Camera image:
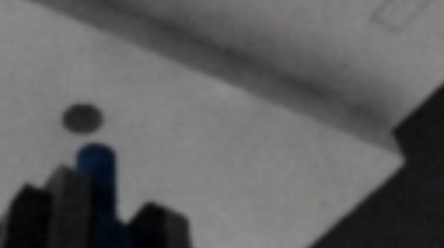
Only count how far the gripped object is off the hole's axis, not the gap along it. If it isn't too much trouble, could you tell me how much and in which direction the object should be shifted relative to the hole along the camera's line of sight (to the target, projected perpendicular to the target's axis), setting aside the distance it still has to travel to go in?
6 mm away from the camera
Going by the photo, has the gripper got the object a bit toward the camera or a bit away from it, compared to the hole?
A bit toward the camera, 6 mm.
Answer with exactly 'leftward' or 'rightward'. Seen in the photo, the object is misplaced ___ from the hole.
rightward
